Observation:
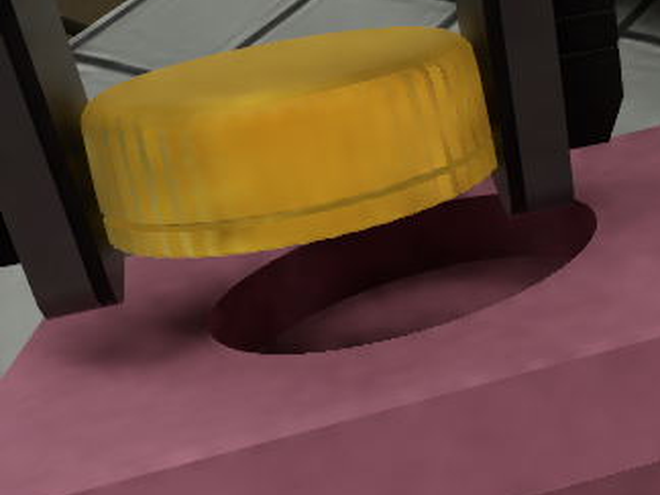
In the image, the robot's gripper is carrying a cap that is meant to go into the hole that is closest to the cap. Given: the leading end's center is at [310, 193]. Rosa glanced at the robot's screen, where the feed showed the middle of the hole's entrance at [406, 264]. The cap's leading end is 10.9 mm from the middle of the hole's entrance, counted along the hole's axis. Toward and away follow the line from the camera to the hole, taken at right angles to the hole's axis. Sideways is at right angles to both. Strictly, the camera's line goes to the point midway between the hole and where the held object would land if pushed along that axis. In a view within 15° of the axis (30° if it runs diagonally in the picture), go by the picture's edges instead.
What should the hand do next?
Tilt the cap's back end 3.9° left, pivoting on its leading end. Shift the cap 7 mm right and 1 mm to the far side. Then guide it straight in.
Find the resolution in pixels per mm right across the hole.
9.5
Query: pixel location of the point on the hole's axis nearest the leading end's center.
[378, 171]
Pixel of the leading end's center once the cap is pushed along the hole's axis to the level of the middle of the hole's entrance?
[340, 287]
